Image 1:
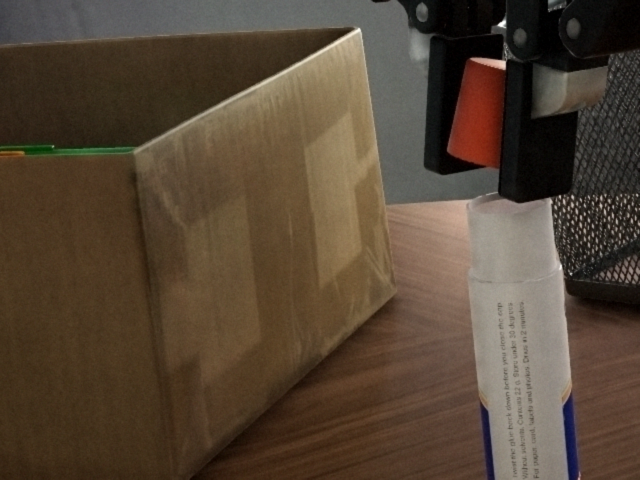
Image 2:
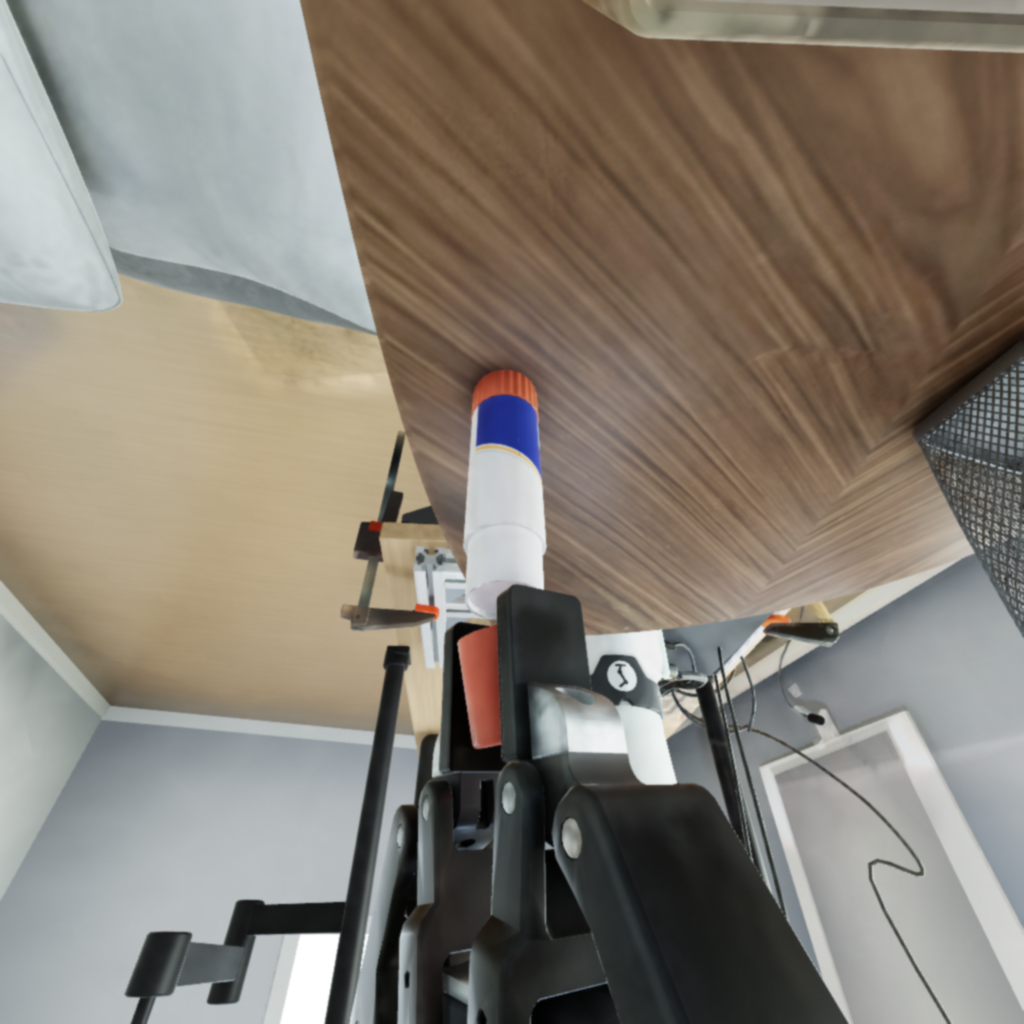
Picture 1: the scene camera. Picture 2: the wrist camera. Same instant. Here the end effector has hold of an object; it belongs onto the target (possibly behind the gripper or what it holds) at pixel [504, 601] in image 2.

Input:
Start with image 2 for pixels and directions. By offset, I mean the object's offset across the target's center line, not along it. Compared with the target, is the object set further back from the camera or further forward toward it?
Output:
Further forward
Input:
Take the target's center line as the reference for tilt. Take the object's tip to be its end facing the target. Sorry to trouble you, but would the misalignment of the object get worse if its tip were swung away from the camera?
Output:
No
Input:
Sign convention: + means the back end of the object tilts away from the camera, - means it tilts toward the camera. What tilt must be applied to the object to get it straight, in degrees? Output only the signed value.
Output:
-15
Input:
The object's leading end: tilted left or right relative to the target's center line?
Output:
Left
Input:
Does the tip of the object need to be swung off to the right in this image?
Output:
Yes.
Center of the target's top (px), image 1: (508, 201)
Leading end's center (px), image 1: (494, 161)
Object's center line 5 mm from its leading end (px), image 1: (498, 143)
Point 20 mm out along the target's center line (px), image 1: (501, 130)
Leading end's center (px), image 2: (506, 633)
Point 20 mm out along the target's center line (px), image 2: (504, 669)
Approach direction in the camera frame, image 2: [-0.01, -0.76, 0.65]
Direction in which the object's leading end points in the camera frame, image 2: [-0.19, -0.88, 0.43]
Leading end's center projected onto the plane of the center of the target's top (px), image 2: (506, 596)
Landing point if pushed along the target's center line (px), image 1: (498, 201)
